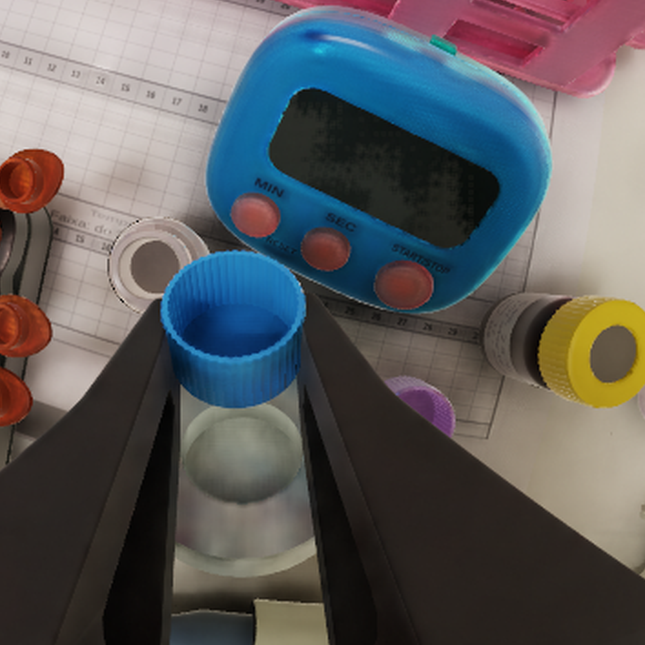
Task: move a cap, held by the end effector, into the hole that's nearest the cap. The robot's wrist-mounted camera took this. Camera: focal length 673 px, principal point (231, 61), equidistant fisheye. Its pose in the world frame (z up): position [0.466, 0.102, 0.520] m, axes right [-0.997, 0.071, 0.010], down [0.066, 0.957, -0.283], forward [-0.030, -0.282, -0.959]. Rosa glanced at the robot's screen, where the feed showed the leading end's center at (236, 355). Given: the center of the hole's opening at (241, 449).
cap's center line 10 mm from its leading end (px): (234, 319)
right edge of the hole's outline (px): (302, 446)
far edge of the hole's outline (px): (239, 399)
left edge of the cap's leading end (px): (170, 357)
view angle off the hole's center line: 25°
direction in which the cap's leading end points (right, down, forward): [0.04, 0.84, 0.53]
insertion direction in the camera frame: [0.03, 0.85, 0.53]
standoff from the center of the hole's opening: 33 mm
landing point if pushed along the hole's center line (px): (240, 442)
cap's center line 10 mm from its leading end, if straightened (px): (235, 319)
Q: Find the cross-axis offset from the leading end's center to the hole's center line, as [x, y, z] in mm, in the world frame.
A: [-0.1, 1.3, 1.2]
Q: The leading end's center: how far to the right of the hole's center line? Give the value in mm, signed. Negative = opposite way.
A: 0
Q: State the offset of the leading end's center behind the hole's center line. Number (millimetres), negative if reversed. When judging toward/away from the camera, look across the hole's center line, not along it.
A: 2
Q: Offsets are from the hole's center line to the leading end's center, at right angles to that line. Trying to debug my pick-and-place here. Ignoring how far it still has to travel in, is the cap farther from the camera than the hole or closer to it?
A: Farther
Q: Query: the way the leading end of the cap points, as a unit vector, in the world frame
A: [0.00, 0.66, -0.75]
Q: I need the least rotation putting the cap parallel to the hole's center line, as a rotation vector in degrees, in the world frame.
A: [0, -1, -1]
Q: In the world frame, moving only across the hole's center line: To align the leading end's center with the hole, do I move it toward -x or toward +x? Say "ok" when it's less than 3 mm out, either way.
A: ok
